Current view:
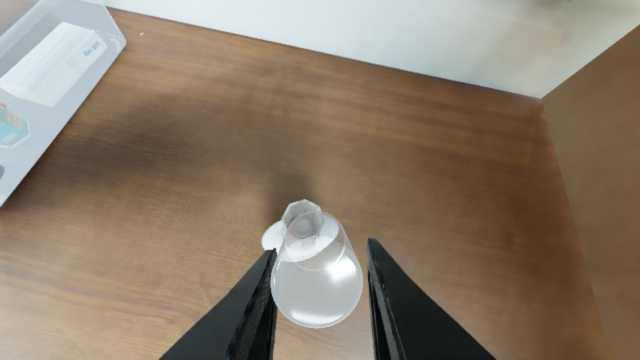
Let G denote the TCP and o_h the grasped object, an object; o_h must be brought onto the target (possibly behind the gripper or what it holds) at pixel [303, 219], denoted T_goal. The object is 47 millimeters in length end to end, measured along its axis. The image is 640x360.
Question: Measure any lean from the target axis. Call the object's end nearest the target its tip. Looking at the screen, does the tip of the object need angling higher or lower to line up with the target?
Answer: Lower
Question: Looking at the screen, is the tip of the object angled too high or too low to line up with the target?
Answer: Too high
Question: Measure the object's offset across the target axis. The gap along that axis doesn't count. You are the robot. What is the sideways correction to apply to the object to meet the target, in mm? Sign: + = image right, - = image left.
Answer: -6.2 mm
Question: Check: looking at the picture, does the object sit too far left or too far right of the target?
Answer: Too far right
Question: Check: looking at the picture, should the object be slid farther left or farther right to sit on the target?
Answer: Farther left
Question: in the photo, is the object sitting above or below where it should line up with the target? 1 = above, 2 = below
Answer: 2
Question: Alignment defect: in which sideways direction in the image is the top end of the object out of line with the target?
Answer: Left
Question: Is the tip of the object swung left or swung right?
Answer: It's swung right.
